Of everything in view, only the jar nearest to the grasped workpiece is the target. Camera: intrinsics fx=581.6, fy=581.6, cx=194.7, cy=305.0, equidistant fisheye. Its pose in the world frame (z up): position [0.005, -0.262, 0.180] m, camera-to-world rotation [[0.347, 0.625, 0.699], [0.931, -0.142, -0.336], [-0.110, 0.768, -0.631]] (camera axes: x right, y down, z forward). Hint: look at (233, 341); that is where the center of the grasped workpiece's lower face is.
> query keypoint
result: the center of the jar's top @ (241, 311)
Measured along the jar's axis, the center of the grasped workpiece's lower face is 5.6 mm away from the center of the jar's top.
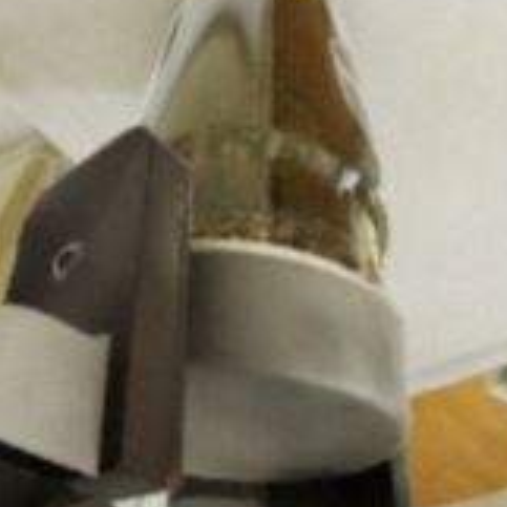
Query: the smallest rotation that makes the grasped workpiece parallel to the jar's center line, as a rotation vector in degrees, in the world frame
[-4, -9, 0]

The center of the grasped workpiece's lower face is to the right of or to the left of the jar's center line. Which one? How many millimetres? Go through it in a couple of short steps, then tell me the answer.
Leading end at (233, 341), jar at (241, 311)
Gap along the axis ≈ 5.6 mm
Pushed straight on, it lands at (235, 308)
Its miss has a component of 5.9 px to the left
Scale that way ≈ 7.29 px/mm
Offset = 5.9 / 7.29 = 0.8 mm
So: left, 0.8 mm

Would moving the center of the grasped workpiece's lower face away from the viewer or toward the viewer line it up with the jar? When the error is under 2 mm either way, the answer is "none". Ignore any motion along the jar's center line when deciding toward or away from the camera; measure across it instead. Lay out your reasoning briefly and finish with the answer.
Leading end at (233, 341), jar at (241, 311)
Gap along the axis ≈ 5.6 mm
Pushed straight on, it lands at (235, 308)
Its miss has a component of 3.0 px toward the viewer
Scale that way ≈ 4.61 px/mm
Offset = 3.0 / 4.61 = 0.7 mm
So: none

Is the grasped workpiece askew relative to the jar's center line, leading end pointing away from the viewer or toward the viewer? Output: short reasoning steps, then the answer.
Leading end at (233, 341)
10 mm back along its center line: (226, 413)
If it were straight, that would be at (226, 408)
The difference has a component of 6.7 px away from the viewer
At about 3.97 px/mm, that's 6.7 / 3.97 = 1.7 mm
Its rear end leans asin(1.7 / 10) = 10° that way, so its leading end points toward the viewer
So: toward

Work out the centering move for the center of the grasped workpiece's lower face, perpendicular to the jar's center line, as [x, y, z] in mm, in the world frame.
[0.9, 0.5, 0.0]
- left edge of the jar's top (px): (101, 300)
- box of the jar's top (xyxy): [102, 203, 384, 387]
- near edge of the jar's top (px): (250, 201)
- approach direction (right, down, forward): [0.11, -0.77, 0.63]
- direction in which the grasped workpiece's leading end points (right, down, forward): [0.11, -0.86, 0.49]
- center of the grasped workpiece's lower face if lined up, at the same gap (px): (238, 344)
